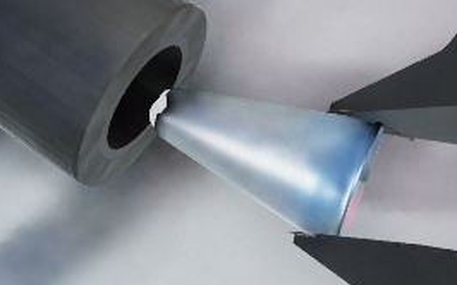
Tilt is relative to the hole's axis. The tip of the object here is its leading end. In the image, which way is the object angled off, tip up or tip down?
Tip down

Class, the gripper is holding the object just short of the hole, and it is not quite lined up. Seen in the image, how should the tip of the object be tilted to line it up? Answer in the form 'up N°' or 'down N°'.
up 11.4°

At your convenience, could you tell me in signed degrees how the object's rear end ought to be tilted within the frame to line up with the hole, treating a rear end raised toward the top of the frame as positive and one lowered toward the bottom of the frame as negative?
-11.4°

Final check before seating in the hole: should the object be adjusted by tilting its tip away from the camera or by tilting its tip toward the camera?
It should be adjusted by tilting its tip 2.0° away from the camera.
